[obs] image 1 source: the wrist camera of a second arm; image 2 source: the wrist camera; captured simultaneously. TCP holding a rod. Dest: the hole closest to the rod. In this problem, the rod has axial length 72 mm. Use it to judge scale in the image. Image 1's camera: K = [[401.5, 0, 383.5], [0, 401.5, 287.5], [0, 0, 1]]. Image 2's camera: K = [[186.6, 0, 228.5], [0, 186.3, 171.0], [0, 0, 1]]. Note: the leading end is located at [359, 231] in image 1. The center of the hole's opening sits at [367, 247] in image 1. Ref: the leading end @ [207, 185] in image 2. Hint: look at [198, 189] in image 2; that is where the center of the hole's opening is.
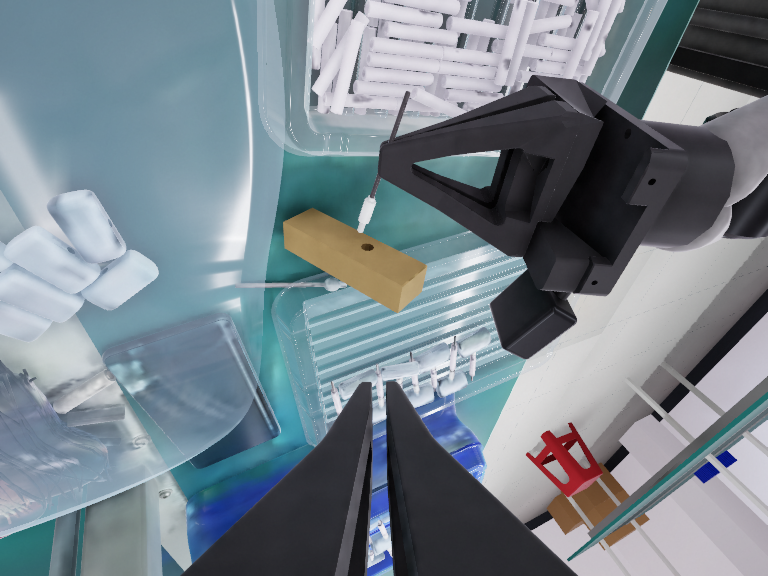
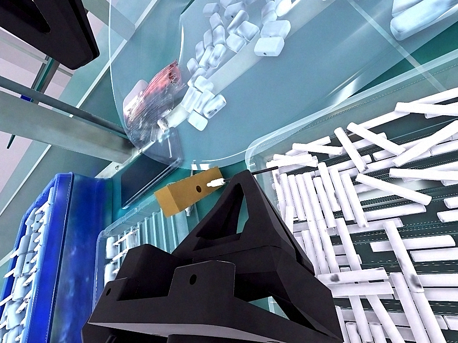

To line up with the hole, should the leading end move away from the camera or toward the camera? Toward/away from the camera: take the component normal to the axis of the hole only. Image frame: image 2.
toward
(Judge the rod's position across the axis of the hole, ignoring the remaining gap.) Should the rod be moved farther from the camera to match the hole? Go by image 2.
No
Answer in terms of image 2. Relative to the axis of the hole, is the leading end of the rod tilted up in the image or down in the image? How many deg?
up, 8 degrees
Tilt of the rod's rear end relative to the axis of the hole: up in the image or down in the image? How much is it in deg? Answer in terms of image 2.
down, 8 degrees
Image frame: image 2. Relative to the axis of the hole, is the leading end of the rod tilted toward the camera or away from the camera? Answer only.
away
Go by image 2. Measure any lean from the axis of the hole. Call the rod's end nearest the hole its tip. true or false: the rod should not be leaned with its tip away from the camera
true
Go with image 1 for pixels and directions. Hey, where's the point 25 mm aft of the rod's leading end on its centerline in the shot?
[374, 189]
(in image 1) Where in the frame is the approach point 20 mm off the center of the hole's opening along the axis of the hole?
[370, 213]
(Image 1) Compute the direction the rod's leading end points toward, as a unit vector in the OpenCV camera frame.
[-0.32, 0.72, 0.61]
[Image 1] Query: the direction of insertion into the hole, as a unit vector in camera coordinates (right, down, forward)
[-0.11, 0.76, 0.64]
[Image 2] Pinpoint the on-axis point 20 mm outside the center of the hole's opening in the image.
[215, 181]
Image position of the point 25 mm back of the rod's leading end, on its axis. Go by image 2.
[227, 179]
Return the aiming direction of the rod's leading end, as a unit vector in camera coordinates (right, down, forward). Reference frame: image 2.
[-0.76, 0.22, 0.62]
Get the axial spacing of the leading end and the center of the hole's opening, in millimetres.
6.9 mm
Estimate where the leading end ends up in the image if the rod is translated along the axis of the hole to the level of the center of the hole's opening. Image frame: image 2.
[202, 187]
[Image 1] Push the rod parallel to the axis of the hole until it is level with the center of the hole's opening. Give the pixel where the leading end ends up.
[359, 242]
